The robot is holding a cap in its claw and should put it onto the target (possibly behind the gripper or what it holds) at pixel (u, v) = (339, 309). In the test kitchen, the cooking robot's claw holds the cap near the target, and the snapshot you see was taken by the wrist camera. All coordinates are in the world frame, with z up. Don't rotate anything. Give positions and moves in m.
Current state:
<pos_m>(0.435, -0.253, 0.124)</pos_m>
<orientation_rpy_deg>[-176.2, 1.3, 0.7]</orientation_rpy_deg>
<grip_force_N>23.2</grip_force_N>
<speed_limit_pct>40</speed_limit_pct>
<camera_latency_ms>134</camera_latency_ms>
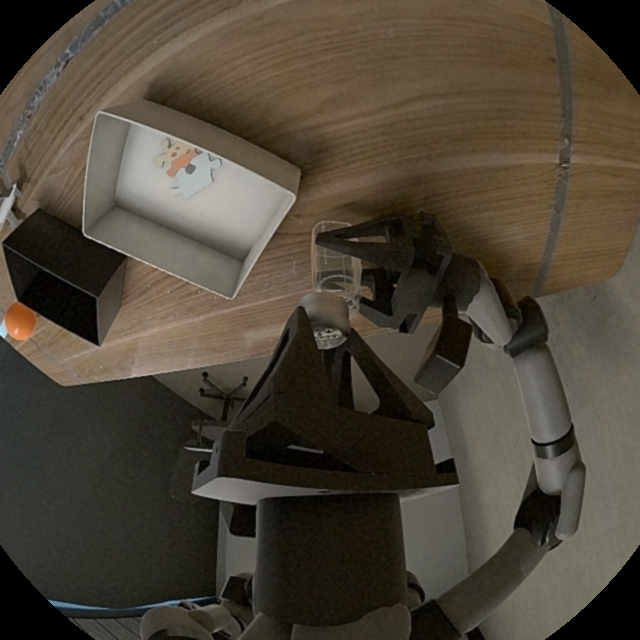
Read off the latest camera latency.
134 ms
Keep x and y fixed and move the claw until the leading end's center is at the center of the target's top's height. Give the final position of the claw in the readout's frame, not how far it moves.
(0.435, -0.253, 0.106)
